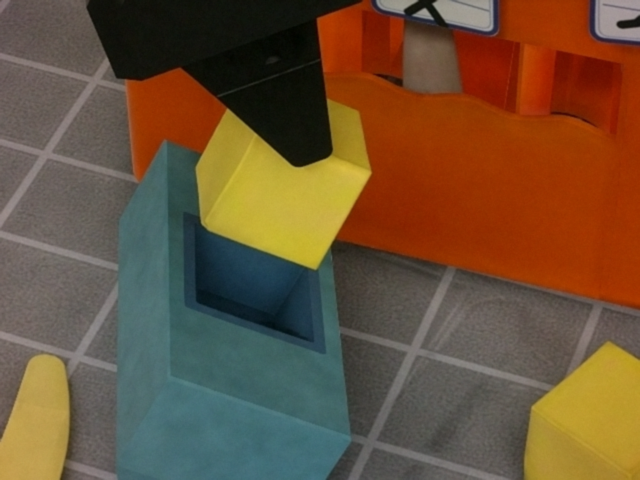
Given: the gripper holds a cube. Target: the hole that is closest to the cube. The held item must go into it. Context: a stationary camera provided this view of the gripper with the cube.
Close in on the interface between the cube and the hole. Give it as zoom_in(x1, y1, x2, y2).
zoom_in(60, 40, 410, 390)
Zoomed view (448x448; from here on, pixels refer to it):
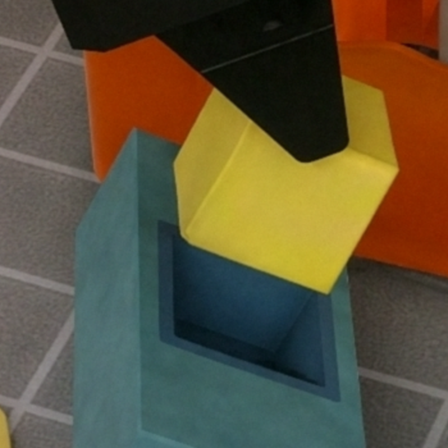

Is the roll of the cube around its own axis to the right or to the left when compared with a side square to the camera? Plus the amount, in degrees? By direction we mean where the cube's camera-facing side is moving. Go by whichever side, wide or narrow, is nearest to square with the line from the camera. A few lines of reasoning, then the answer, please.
Across its leading end, its midline runs from [175, 202] to [321, 257]
Square to the camera, that would run from [177, 192] to [320, 267]
So it's rolled about 17° to the right
Answer: 17° right

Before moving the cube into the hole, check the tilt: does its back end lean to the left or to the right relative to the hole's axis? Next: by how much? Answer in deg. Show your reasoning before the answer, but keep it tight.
Leading end at [248, 229]
10 mm back along its center line: [268, 191]
If it were straight, that would be at [269, 195]
The difference has a component of 2.5 px to the left
At about 4.74 px/mm, that's 2.5 / 4.74 = 0.5 mm
Its back end leans asin(0.5 / 10) = 3° that way, so its leading end points to the right
Answer: 3° left

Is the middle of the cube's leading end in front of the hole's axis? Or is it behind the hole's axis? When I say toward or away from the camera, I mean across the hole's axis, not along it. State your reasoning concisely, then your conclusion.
Leading end at [248, 229], hole at [247, 310]
Gap along the axis ≈ 20.2 mm
Pushed straight in, it lands at [208, 297]
Its miss has a component of 10.0 px toward the viewer
Scale that way ≈ 2.53 px/mm
Offset = 10.0 / 2.53 = 4.0 mm
Answer: In front

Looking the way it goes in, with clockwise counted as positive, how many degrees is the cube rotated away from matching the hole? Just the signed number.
+2

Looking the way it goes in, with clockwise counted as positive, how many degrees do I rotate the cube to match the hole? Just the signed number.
-2

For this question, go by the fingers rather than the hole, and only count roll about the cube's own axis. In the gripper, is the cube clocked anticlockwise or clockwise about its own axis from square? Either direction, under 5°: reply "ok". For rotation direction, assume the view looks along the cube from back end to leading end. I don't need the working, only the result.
ok

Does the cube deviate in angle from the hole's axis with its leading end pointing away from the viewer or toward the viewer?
Toward

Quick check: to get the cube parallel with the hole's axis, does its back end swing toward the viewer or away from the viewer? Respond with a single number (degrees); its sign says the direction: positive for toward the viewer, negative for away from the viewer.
8

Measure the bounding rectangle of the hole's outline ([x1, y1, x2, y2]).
[170, 232, 326, 389]

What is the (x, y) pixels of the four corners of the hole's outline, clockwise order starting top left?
[170, 232], [316, 285], [326, 389], [174, 336]

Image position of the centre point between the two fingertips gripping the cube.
[308, 111]

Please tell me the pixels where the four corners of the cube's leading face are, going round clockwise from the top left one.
[170, 163], [313, 218], [329, 297], [180, 242]

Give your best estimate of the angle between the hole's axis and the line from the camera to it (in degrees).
57

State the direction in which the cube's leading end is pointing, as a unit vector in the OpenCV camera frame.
[-0.44, 0.81, 0.40]

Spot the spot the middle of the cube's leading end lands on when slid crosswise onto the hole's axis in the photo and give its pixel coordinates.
[288, 242]
